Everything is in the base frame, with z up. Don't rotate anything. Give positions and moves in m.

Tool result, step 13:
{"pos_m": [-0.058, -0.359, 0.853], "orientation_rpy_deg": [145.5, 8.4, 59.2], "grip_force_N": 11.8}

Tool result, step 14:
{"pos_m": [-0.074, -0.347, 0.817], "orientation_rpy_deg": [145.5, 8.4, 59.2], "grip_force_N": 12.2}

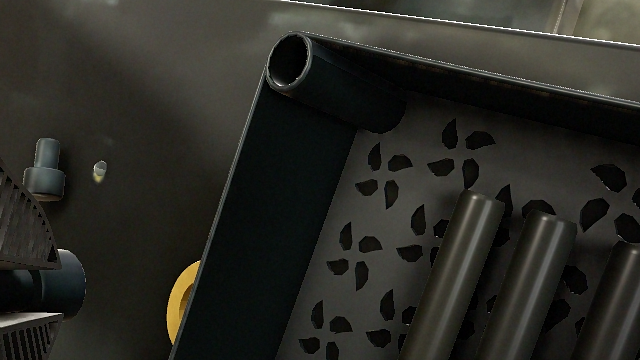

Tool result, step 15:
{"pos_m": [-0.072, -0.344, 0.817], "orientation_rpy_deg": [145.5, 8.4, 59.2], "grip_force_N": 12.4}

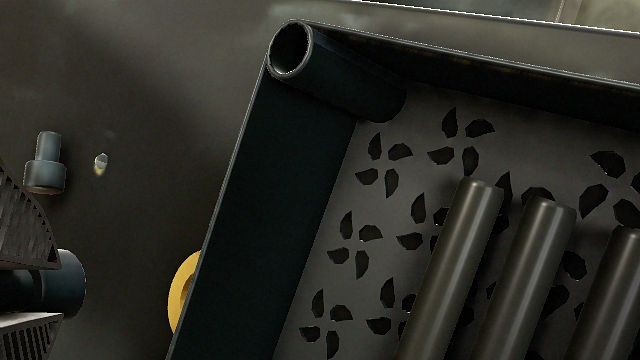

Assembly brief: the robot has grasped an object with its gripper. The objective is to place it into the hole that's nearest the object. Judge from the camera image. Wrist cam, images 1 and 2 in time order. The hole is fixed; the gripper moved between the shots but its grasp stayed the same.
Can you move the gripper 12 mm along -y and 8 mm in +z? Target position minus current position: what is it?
[0.000, -0.012, 0.008]
